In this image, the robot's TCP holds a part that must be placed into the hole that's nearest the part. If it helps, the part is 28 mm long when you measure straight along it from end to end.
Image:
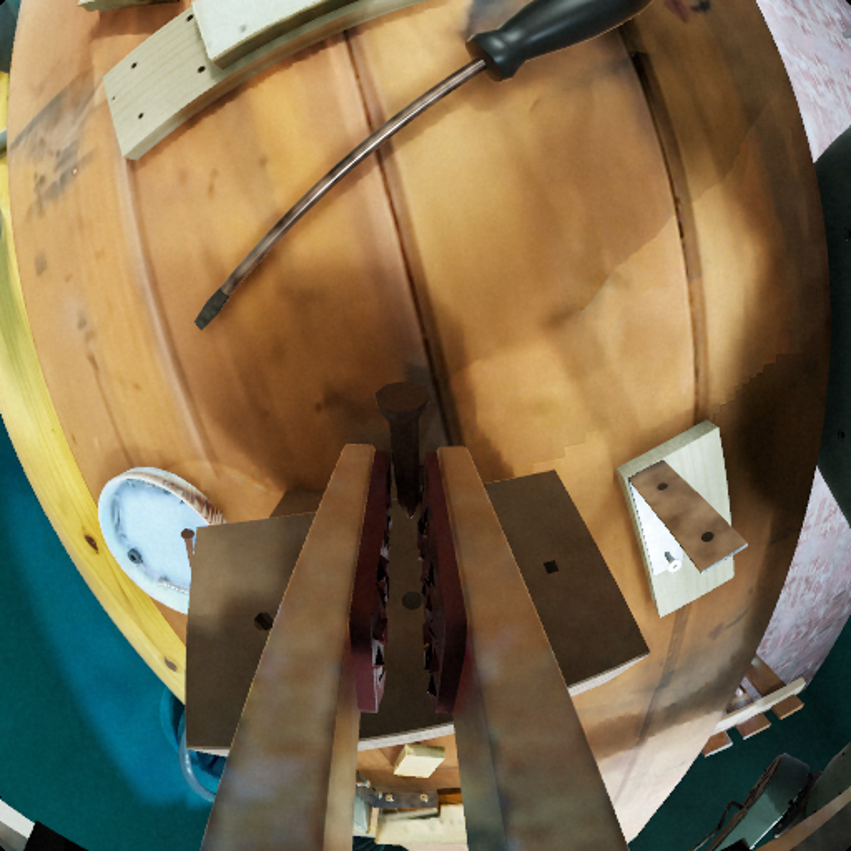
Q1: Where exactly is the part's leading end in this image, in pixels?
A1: (409,516)

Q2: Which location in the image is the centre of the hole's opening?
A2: (412,600)

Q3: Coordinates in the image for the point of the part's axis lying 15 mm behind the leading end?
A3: (405,458)

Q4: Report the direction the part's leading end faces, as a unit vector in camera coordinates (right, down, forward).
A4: [0.02, 0.80, 0.61]

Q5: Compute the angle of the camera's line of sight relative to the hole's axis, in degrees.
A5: 23

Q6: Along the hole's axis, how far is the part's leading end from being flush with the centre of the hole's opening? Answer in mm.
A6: 29 mm

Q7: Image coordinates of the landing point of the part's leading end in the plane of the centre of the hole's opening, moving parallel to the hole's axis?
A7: (412,582)

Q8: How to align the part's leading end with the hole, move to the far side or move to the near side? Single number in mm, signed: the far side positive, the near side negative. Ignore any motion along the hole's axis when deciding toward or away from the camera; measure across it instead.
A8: -5

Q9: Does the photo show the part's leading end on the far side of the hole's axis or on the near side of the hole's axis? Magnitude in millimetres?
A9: 5 mm to the far side

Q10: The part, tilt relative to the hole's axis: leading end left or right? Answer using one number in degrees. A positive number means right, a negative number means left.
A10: 1

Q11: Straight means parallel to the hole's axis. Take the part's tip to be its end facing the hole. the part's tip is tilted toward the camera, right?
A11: yes

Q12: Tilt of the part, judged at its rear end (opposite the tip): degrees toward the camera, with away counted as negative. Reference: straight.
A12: -5°
